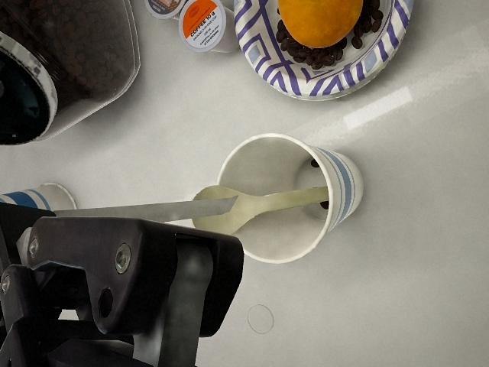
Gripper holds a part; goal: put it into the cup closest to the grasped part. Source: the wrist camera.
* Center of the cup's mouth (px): [270, 198]
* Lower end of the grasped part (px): [234, 203]
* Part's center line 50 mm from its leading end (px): [186, 208]
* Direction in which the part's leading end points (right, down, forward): [0.50, -0.02, 0.87]
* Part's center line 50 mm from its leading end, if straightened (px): [187, 212]
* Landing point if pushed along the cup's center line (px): [260, 198]
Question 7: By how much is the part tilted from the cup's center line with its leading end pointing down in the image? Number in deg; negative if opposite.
3
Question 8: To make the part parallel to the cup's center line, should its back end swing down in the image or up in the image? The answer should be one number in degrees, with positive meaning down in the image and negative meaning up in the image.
3
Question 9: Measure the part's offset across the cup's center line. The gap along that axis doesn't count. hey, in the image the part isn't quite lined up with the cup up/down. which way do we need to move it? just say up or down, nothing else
down
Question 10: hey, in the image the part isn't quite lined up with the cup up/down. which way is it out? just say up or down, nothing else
up
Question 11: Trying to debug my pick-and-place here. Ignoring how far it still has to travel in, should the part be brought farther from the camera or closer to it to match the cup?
Closer
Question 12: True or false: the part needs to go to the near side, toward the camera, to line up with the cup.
True
